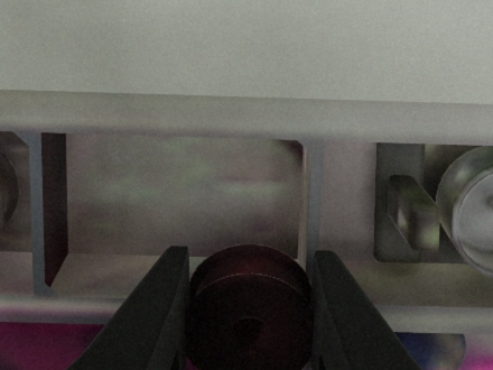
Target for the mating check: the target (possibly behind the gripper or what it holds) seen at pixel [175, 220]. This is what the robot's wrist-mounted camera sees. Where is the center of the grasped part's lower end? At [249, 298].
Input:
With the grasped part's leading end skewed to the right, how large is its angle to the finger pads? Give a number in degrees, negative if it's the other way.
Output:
-1
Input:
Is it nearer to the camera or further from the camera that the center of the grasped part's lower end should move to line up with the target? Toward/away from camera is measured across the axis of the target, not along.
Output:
Nearer
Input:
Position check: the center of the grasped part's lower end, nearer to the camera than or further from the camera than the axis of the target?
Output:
Further
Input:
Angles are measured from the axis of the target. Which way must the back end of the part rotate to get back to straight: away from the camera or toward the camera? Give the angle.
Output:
Toward the camera, 6°
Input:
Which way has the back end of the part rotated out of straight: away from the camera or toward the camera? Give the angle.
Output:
Away from the camera, 6°
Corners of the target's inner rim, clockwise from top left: [40, 131], [313, 139], [304, 303], [44, 296]
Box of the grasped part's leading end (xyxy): [186, 243, 312, 350]
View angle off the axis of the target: 26 degrees
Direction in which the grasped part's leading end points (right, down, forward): [0.00, -0.29, 0.96]
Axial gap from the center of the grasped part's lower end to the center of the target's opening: 4.4 mm
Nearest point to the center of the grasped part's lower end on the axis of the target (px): [173, 232]
